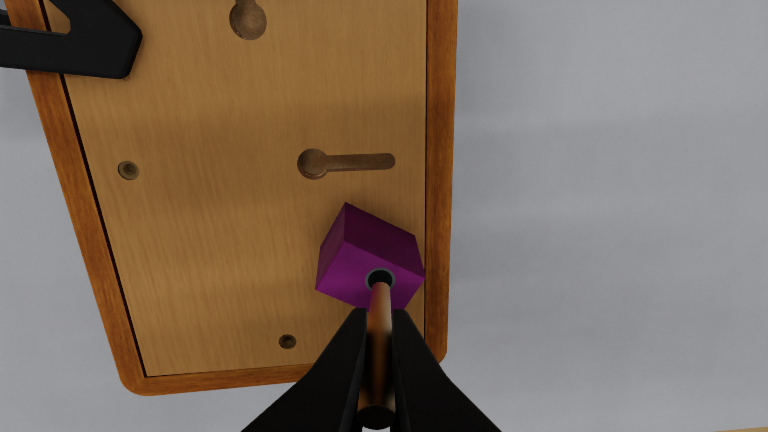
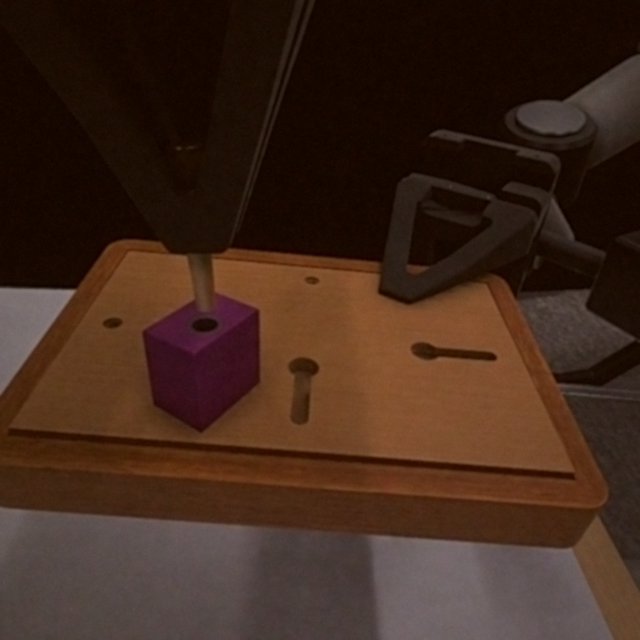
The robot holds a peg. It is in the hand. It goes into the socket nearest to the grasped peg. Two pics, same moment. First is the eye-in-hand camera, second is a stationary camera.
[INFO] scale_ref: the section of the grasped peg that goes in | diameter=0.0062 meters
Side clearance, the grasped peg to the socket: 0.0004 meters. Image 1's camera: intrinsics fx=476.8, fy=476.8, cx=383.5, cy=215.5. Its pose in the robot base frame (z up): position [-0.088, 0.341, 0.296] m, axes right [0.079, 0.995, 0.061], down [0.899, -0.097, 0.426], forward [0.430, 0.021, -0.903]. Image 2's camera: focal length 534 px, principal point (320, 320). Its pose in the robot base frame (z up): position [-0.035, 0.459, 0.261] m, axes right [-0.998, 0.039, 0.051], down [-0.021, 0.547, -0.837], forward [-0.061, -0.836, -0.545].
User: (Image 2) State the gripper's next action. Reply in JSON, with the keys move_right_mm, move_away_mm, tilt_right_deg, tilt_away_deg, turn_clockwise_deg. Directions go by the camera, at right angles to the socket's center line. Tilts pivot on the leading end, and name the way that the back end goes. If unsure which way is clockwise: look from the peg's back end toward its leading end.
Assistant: {"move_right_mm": -0.8, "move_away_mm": 0.1, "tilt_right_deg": 3, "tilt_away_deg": -5, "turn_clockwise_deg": 0}
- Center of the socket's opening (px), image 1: (380, 280)
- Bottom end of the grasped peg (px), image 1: (380, 289)
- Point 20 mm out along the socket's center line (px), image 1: (384, 325)
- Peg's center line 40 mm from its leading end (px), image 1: (376, 414)
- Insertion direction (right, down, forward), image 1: [-0.06, -0.43, 0.90]
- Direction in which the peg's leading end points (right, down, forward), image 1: [0.02, -0.49, 0.87]
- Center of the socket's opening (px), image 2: (204, 325)
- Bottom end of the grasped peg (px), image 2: (206, 307)
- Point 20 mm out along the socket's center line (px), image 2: (199, 256)
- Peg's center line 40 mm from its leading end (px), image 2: (184, 147)
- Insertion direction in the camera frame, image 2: [-0.05, 0.84, 0.54]
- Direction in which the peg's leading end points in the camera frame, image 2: [0.02, 0.88, 0.48]
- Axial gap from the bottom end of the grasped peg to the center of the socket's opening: 5.5 mm
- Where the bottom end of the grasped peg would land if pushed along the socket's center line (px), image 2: (207, 324)
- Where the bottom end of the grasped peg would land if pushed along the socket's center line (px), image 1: (379, 278)

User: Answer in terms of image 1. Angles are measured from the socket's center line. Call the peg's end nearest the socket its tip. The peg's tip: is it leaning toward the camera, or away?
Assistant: toward
